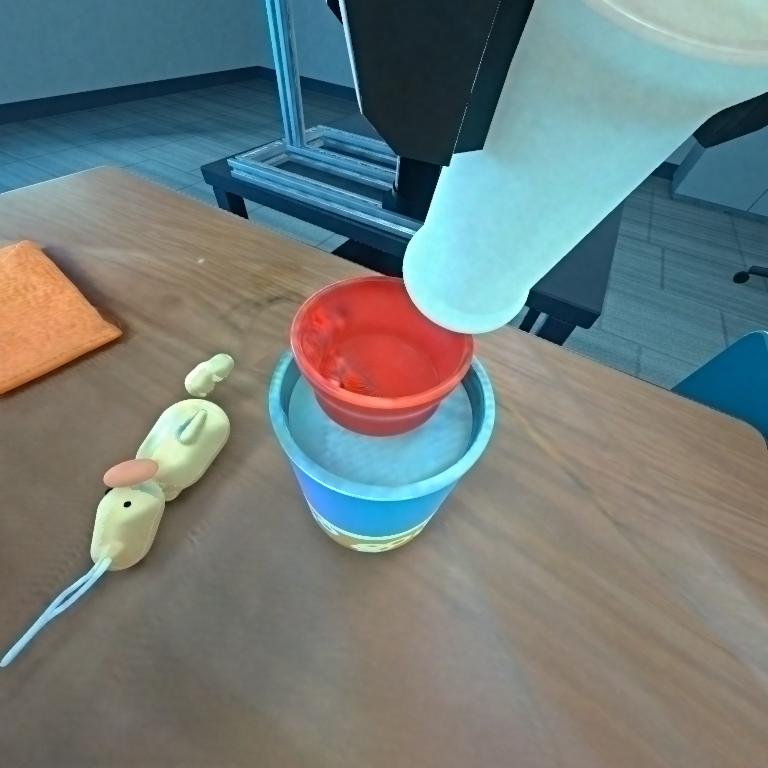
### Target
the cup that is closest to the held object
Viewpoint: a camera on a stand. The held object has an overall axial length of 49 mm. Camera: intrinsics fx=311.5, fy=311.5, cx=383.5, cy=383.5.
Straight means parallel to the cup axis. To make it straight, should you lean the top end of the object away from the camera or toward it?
away
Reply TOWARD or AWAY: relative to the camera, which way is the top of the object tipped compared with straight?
TOWARD
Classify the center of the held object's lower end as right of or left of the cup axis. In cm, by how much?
right, 1.7 cm
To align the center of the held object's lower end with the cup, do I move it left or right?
left
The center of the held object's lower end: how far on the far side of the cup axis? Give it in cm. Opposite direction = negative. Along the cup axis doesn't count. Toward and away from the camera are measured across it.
0.7
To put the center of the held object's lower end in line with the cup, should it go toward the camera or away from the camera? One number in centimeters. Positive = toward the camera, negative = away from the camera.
0.7
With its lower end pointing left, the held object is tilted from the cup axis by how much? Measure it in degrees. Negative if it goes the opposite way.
7
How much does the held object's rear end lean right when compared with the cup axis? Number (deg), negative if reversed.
7
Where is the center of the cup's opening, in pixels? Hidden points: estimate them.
(383, 328)
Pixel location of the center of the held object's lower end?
(465, 275)
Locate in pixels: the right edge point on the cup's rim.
(466, 344)
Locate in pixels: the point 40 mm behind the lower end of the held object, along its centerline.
(598, 62)
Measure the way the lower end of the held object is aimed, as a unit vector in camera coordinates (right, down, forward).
[-0.10, 0.23, 0.97]
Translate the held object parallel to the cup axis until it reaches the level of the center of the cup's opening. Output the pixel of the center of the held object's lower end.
(449, 324)
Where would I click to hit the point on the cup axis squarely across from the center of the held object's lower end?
(388, 278)
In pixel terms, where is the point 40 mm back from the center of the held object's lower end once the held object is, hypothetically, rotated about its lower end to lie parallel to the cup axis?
(551, 1)
